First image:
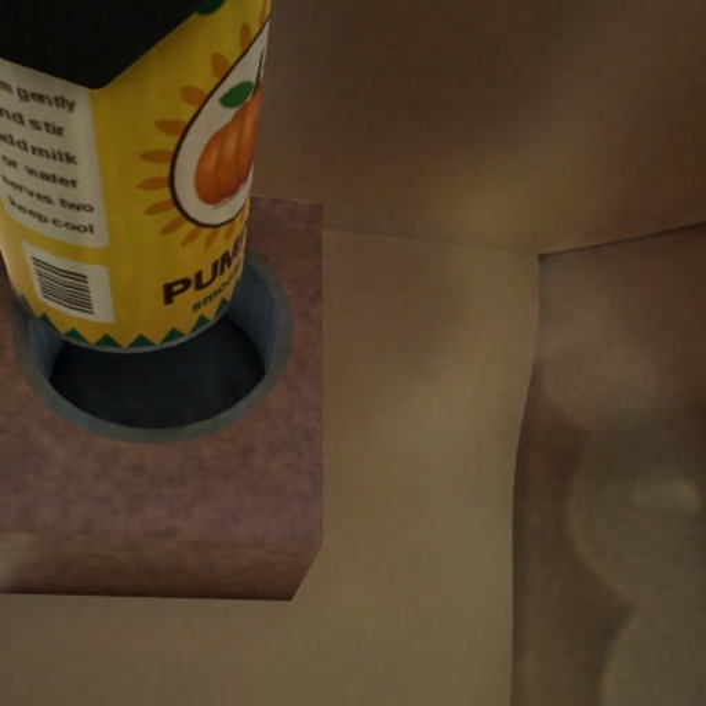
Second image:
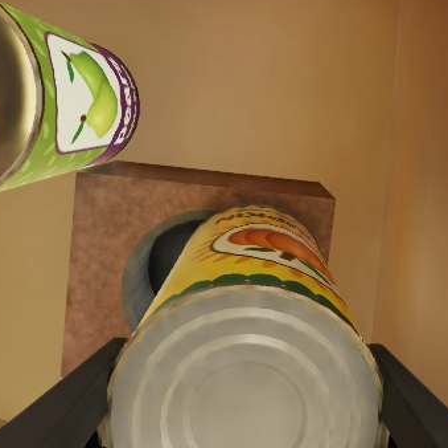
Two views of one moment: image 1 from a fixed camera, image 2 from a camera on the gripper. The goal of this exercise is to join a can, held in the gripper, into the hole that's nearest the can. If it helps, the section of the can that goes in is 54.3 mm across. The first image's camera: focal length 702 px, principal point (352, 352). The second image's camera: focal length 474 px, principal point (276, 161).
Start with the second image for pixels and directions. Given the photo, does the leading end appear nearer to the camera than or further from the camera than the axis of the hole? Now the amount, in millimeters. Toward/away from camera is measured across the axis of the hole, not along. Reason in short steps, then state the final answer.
The second image: leading end at (252, 275), hole at (205, 292)
The first image: leading end at (130, 258), hole at (159, 320)
Let g be the gap along the axis, d the offset away from the second image's camera, and s the offset to the right in the second image
s ≈ 15.8 mm
In the second image it looks -10.5 mm out along the axis: 0.36 g + 0.93 d - 0.11 s = -10.5
In the first image it looks 15.0 mm out along the axis: 0.56 g - 0.18 d + 0.81 s = 15.0
Solving: g = 0.8 mm, d = -9.7 mm
Answer: Nearer, 9.7 mm
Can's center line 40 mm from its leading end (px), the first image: (117, 128)
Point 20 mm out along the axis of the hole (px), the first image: (157, 266)
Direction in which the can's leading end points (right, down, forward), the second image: [-0.04, -0.08, 1.00]
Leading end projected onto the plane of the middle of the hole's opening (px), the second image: (252, 274)
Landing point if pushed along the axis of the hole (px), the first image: (130, 261)
